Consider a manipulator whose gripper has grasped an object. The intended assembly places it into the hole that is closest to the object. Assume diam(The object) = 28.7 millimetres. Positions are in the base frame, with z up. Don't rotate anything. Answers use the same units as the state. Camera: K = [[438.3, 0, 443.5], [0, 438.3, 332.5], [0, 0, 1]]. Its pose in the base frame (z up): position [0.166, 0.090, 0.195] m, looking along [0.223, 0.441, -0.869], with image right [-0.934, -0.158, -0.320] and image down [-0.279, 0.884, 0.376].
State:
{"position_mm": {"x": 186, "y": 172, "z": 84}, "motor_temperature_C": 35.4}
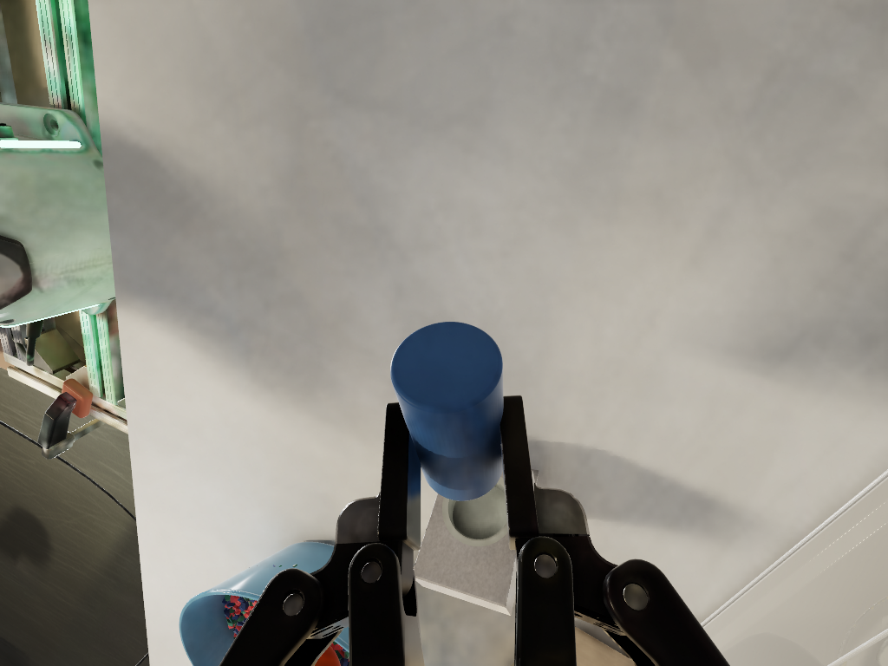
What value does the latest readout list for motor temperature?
35.4 C
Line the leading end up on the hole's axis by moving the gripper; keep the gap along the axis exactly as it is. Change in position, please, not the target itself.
{"x": 6, "y": -1, "z": -5}
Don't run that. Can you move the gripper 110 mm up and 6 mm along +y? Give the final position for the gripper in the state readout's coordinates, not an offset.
{"x": 186, "y": 178, "z": 194}
